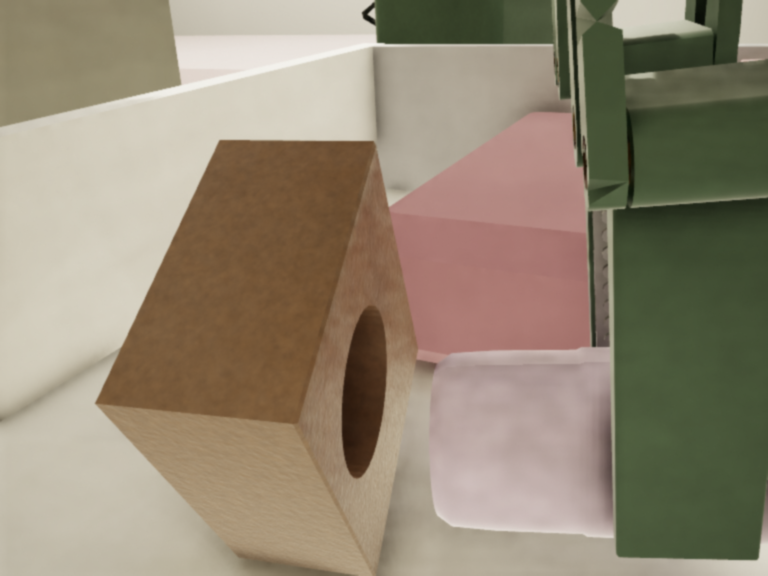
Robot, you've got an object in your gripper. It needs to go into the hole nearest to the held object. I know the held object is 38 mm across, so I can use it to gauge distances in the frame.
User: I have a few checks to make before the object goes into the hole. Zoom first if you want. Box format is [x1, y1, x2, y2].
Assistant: [280, 186, 670, 576]
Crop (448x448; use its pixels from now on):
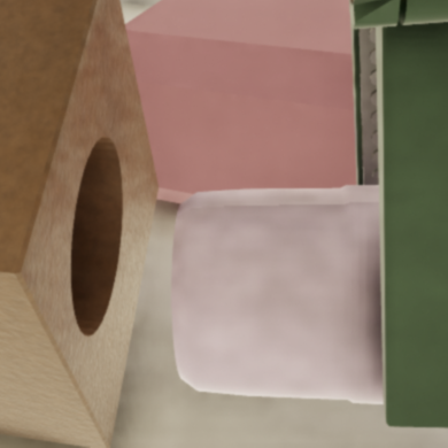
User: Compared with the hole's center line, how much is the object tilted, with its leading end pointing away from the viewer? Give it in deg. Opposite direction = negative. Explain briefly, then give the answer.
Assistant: If it were straight, the object would be seen about 82° from end-on
It's seen about 83° from end-on
Its rear end leans 83 - 82 = 1° away from the viewer, so its leading end points toward the viewer
=> -1
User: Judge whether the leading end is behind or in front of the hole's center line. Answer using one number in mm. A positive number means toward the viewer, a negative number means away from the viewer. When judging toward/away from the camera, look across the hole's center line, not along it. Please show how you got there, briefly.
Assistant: Leading end at (183, 289), hole at (99, 234)
Gap along the axis ≈ 17.8 mm
Pushed straight in, it lands at (91, 279)
Its miss has a component of 3.8 px toward the viewer
Scale that way ≈ 1.26 px/mm
Offset = 3.8 / 1.26 = 3.0 mm
=> +3.0
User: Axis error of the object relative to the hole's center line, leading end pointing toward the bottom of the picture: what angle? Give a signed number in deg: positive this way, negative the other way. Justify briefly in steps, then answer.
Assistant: Leading end at (183, 289)
30 mm back along its center line: (348, 291)
If it were straight, that would be at (348, 306)
The difference has a component of 14.4 px toward the top of the picture
At about 5.67 px/mm, that's 14.4 / 5.67 = 2.5 mm
Its rear end leans asin(2.5 / 30) = 5° that way, so its leading end points toward the bottom of the picture
=> +5
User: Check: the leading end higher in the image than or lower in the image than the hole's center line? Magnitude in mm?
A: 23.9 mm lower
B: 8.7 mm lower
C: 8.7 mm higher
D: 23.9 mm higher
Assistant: B
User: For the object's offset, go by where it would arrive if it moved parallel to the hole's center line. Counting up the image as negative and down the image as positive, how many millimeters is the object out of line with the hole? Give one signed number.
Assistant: +8.7 mm
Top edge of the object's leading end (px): (182, 197)
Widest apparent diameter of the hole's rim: 200 px
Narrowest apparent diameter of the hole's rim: 49 px
